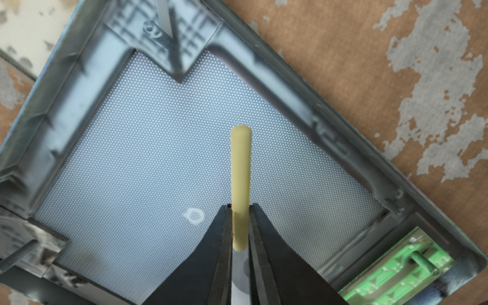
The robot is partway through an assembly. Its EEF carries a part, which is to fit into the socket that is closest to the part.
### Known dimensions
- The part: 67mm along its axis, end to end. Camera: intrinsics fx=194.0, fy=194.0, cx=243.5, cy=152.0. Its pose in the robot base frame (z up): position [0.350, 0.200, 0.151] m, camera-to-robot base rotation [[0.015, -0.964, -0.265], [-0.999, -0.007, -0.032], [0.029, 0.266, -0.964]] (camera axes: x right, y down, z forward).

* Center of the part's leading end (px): [239, 247]
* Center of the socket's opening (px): [254, 267]
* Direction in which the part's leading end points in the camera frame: [-0.02, 0.88, 0.48]
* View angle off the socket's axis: 30 deg
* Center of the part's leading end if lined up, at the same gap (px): [255, 246]
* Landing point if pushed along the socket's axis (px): [239, 268]

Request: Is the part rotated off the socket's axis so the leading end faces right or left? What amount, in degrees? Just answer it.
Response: 0 deg

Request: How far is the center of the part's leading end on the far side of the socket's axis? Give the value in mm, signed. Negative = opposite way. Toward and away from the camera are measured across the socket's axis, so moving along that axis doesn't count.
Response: -1.3

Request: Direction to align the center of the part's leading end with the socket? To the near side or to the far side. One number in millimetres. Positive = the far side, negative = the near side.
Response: +1.3

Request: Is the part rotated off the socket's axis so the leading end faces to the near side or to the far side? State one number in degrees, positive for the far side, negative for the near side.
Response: -1

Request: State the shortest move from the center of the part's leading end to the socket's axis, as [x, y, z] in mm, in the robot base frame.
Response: [0.1, -8.4, -0.5]
